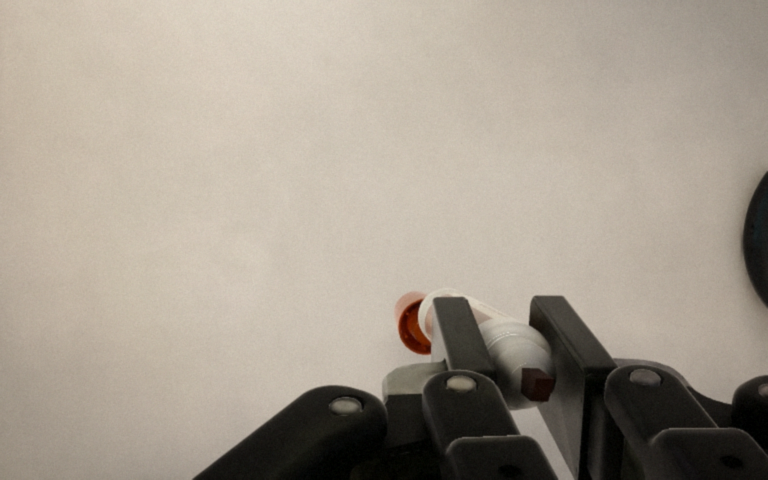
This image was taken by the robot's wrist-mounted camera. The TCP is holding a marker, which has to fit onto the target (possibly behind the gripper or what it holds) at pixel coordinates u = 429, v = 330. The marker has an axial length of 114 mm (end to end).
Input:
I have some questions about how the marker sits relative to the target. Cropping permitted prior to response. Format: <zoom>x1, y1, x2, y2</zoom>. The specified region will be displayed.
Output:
<zoom>390, 250, 500, 360</zoom>
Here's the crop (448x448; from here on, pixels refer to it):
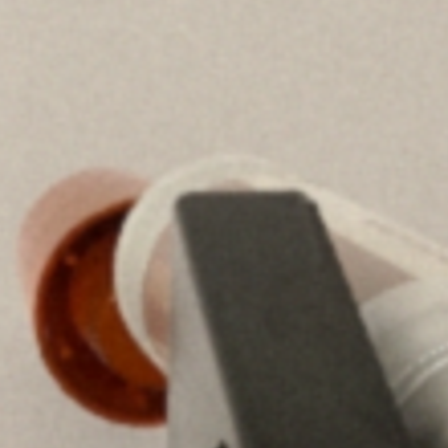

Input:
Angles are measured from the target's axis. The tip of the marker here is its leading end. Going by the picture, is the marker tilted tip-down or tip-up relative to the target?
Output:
tip-down

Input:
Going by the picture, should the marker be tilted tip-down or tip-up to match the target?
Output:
tip-up

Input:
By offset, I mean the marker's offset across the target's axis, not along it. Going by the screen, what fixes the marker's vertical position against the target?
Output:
Bring it lower

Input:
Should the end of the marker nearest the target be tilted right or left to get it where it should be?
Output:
left

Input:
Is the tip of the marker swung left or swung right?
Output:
It's swung right.
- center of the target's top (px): (162, 327)
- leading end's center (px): (229, 270)
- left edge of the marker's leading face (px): (113, 273)
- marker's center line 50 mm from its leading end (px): (347, 361)
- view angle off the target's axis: 16°
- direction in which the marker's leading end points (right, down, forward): [-0.06, -0.01, 1.00]
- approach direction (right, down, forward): [-0.12, -0.11, 0.99]
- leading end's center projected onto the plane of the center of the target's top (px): (224, 265)
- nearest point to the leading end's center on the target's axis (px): (167, 332)
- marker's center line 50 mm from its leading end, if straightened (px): (393, 437)
